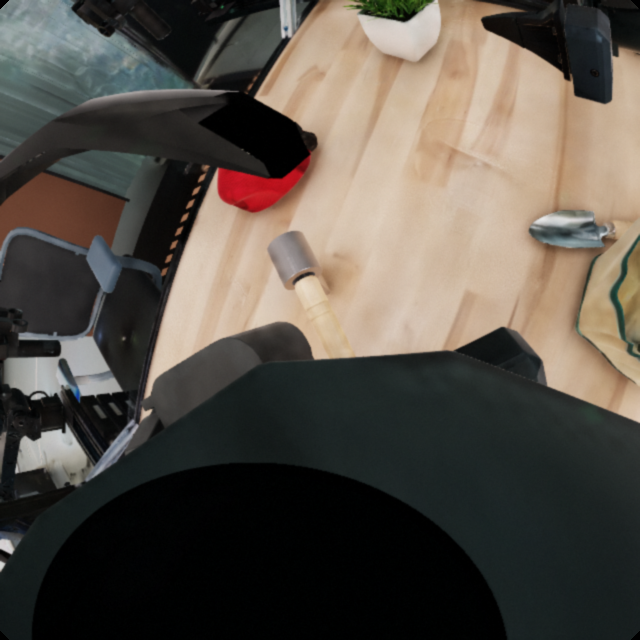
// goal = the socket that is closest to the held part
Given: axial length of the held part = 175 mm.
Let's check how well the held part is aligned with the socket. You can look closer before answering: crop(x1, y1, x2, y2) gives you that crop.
crop(220, 240, 370, 390)
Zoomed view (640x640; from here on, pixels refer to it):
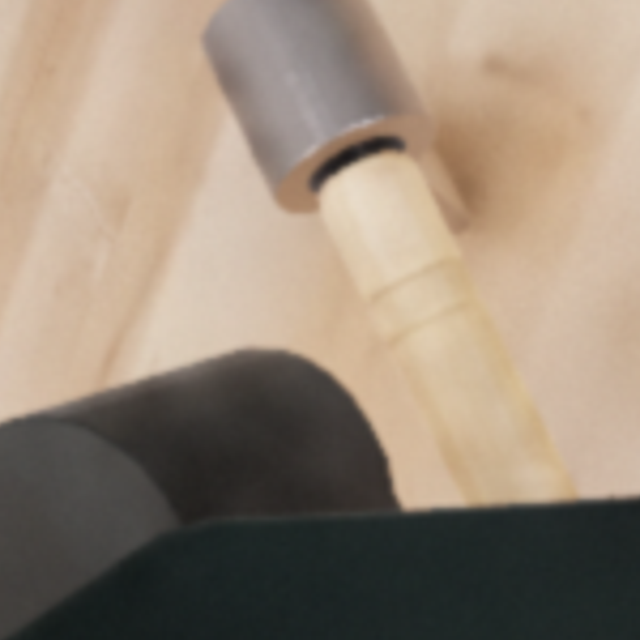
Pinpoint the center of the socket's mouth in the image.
[357, 165]
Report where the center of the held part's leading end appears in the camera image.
[357, 166]
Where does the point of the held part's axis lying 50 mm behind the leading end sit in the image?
[501, 454]
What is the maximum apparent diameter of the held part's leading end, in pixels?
94 px
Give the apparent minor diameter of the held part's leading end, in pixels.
17 px
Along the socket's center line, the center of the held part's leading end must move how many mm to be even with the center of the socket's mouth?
5.2 mm
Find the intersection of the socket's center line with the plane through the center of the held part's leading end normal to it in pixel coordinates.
[370, 191]
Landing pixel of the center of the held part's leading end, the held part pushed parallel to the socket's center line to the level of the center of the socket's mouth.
[343, 139]
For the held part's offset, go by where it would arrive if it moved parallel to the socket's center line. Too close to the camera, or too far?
Too close.
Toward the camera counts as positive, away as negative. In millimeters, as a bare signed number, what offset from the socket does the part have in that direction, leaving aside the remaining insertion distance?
12.7
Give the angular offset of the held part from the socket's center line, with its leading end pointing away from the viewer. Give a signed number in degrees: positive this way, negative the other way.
-11
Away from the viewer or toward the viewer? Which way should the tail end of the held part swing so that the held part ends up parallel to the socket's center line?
toward
